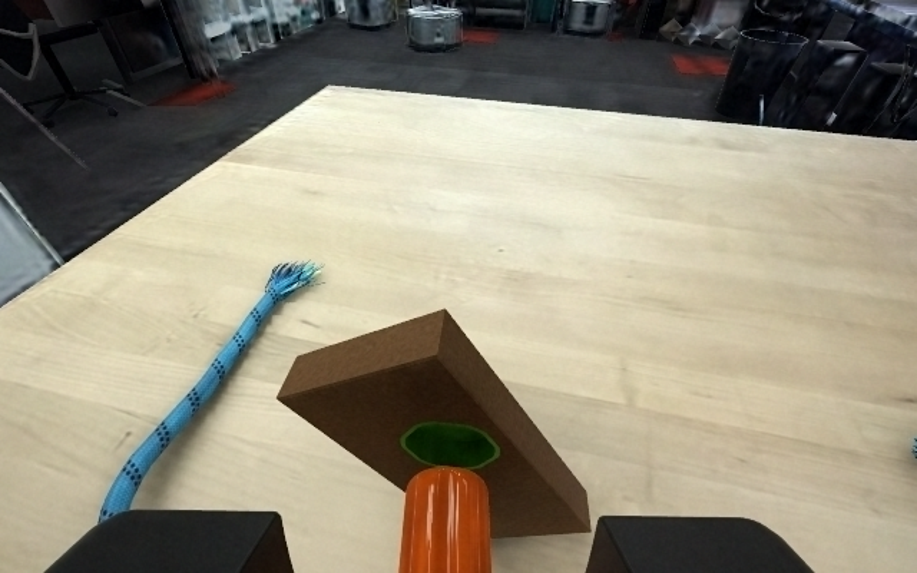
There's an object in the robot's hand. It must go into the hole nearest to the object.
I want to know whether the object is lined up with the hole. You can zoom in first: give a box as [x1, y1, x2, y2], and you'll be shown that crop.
[350, 383, 540, 573]
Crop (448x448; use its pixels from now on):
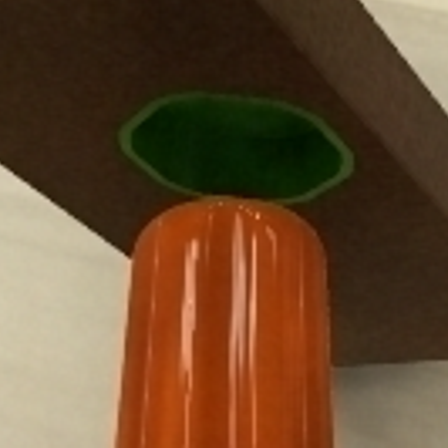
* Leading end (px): (230, 223)
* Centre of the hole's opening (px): (235, 152)
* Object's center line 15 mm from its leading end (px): (227, 329)
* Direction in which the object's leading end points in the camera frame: [0.01, -0.69, 0.72]
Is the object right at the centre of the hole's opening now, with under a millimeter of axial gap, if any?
No
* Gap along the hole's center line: 9.6 mm
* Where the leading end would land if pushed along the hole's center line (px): (237, 163)
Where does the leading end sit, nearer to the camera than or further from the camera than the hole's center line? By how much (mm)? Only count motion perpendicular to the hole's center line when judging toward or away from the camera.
3.6 mm further
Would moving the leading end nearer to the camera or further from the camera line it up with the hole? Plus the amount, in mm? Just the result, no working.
3.6 mm nearer
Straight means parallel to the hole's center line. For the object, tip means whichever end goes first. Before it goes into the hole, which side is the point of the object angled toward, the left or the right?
It's angled toward the left.
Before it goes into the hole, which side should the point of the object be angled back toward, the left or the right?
It should be angled back toward the right.
